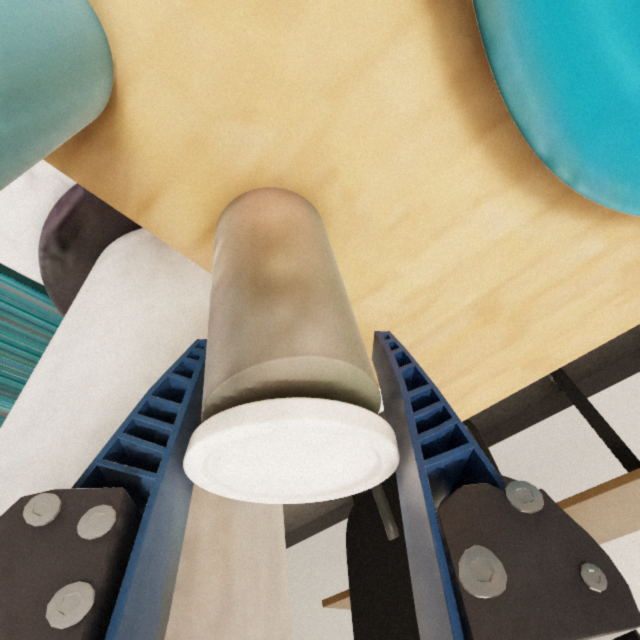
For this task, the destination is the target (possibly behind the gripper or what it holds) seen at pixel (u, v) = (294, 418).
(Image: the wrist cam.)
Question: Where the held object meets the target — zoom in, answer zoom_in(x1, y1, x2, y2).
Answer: zoom_in(140, 300, 450, 610)
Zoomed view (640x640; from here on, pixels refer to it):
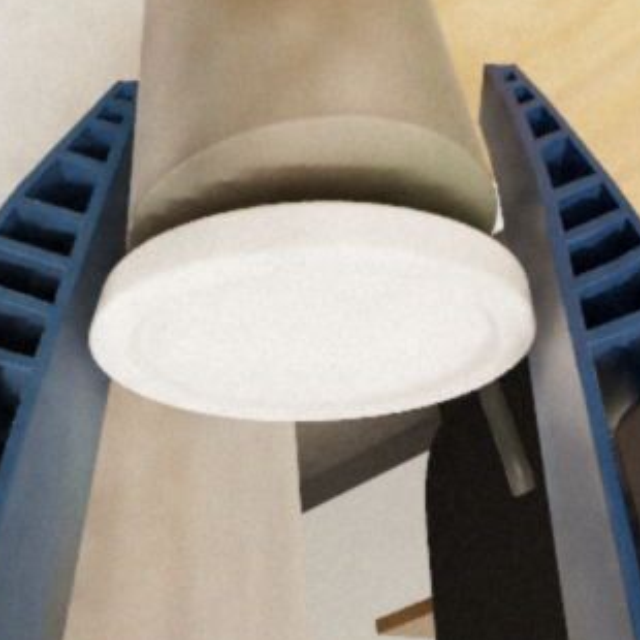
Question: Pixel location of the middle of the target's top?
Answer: (319, 245)
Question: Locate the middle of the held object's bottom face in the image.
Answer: (317, 305)
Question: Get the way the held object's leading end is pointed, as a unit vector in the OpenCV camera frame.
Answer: [-0.04, -0.74, 0.67]
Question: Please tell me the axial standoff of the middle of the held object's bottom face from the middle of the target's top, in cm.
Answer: 0.6 cm
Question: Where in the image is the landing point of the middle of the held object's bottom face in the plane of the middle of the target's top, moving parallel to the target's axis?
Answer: (311, 257)
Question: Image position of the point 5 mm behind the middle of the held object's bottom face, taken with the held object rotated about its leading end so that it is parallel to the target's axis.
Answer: (323, 352)
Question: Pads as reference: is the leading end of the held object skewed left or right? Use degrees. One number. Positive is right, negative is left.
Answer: 0
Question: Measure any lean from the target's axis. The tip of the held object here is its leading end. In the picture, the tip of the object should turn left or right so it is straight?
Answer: left
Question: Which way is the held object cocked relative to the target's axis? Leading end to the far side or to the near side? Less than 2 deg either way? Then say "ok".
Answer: near side
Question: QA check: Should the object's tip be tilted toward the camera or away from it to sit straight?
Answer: The tip should be tilted 6° away from the camera.
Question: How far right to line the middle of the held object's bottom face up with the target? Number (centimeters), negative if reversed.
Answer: 0.1
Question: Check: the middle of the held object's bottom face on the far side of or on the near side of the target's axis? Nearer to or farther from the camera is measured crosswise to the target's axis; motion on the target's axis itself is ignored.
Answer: far side
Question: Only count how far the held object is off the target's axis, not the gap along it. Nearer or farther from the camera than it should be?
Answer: farther
